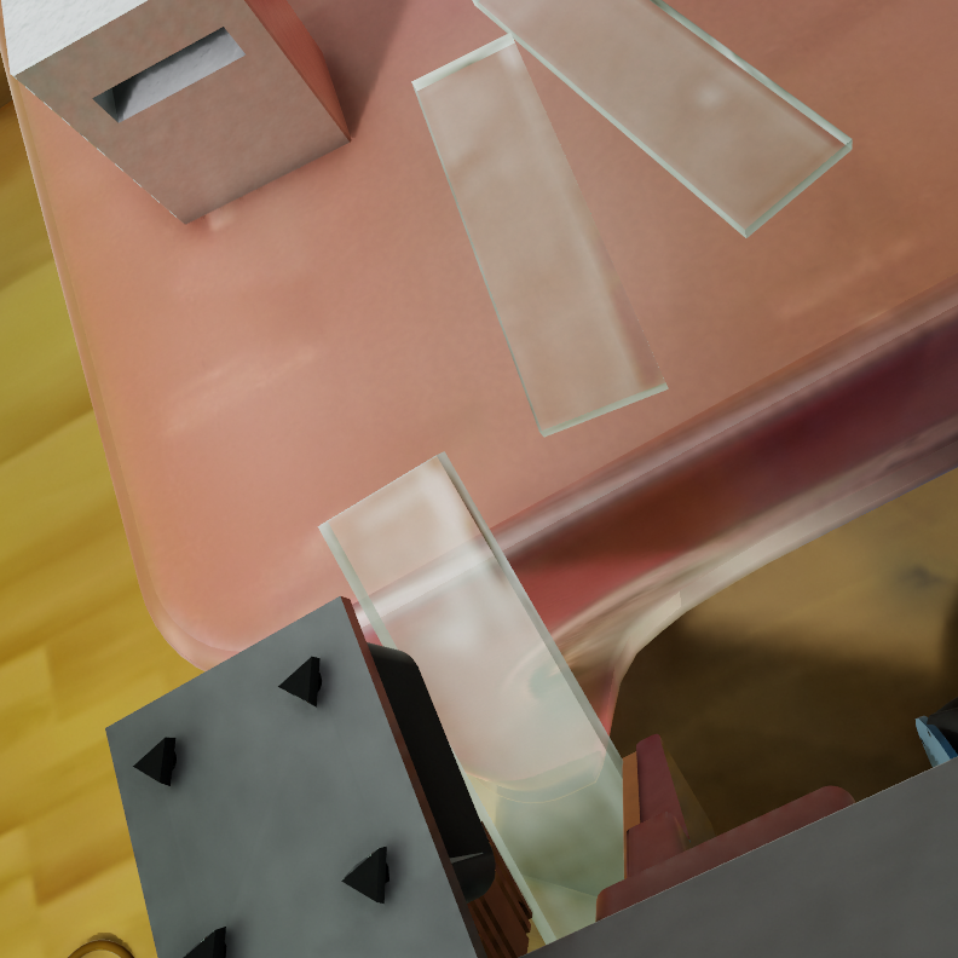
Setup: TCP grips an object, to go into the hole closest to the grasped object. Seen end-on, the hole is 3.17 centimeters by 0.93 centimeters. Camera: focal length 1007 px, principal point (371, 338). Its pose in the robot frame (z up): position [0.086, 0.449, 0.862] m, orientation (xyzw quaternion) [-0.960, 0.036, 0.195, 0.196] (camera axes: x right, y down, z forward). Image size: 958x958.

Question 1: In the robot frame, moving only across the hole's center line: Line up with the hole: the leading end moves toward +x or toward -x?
-x
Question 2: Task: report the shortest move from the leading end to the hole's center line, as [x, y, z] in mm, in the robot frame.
[-14.2, -4.2, 13.9]
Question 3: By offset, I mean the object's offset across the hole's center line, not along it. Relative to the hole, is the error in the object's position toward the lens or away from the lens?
Away from the lens
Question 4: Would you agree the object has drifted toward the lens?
No
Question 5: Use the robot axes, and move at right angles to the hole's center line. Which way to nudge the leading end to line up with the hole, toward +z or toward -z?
+z
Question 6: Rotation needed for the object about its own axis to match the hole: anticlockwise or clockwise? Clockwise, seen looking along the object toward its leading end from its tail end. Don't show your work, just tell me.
clockwise
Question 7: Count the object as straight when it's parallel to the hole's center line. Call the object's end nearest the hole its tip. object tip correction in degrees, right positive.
15
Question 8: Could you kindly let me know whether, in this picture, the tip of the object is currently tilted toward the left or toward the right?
The tip is tilted toward the left.
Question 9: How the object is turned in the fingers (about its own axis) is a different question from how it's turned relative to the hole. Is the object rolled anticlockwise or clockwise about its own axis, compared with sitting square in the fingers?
anticlockwise
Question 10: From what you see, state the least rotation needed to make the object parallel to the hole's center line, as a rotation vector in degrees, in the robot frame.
[-20, -6, -8]
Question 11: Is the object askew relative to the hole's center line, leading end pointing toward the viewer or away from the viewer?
toward
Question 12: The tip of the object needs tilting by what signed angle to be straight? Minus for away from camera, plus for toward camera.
-18°
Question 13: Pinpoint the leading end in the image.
(379, 489)
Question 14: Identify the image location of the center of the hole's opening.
(169, 76)
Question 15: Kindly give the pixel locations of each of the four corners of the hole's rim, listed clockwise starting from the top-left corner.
(91, 98), (223, 26), (246, 54), (118, 123)
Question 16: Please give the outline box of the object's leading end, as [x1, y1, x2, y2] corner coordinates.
[317, 451, 444, 526]
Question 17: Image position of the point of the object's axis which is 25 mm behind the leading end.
(455, 622)
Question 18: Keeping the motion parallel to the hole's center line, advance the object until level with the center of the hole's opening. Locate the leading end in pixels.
(262, 82)
